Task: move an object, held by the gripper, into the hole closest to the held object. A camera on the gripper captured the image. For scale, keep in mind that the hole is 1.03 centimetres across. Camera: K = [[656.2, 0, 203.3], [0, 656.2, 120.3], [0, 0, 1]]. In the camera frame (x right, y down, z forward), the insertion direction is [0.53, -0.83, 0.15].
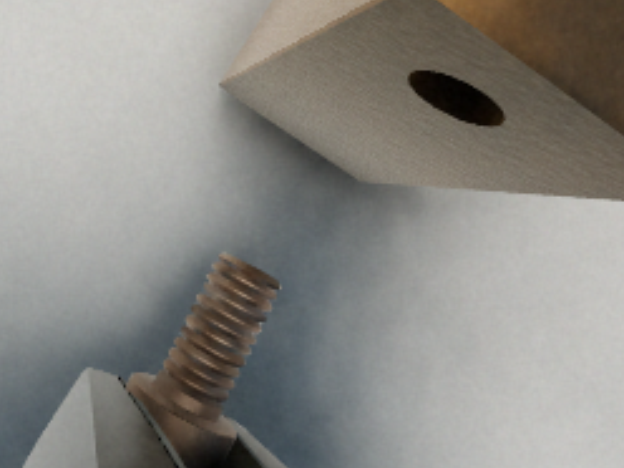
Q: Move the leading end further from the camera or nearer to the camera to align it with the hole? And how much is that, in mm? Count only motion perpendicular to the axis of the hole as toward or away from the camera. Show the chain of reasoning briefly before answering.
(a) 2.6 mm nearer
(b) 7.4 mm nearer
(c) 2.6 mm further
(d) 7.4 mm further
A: Leading end at [252, 266], hole at [454, 99]
Gap along the axis ≈ 25.4 mm
Pushed straight in, it lands at [364, 78]
Its miss has a component of 23.5 px further from the camera
Scale that way ≈ 3.16 px/mm
Offset = 23.5 / 3.16 = 7.4 mm
Answer: b
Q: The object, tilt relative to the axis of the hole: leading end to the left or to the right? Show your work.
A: Leading end at [252, 266]
20 mm back along its center line: [167, 437]
If it were straight, that would be at [154, 428]
The difference has a component of 15.1 px to the right
At about 9.59 px/mm, that's 15.1 / 9.59 = 1.6 mm
Its back end leans asin(1.6 / 20) = 5° that way, so its leading end points to the left
Answer: Left
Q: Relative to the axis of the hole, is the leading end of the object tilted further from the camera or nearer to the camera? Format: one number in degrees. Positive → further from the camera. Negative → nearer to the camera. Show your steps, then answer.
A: Leading end at [252, 266]
20 mm back along its center line: [167, 437]
If it were straight, that would be at [154, 428]
The difference has a component of 0.2 px nearer to the camera
At about 2.59 px/mm, that's 0.2 / 2.59 = 0.1 mm
Its back end leans asin(0.1 / 20) = 0° that way
Answer: 0
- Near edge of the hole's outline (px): [468, 83]
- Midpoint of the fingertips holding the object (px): [141, 436]
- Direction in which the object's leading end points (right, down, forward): [0.46, -0.87, 0.17]
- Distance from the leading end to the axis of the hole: 12.0 mm
